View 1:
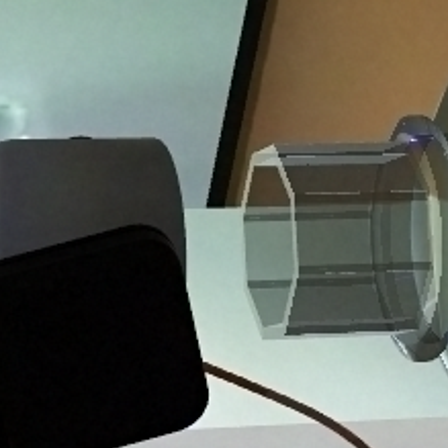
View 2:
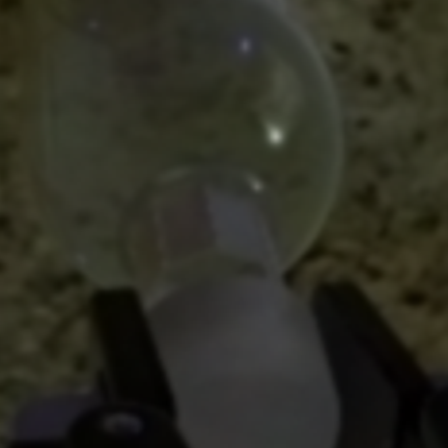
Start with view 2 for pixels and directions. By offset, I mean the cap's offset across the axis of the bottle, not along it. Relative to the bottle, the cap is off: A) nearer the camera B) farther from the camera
A
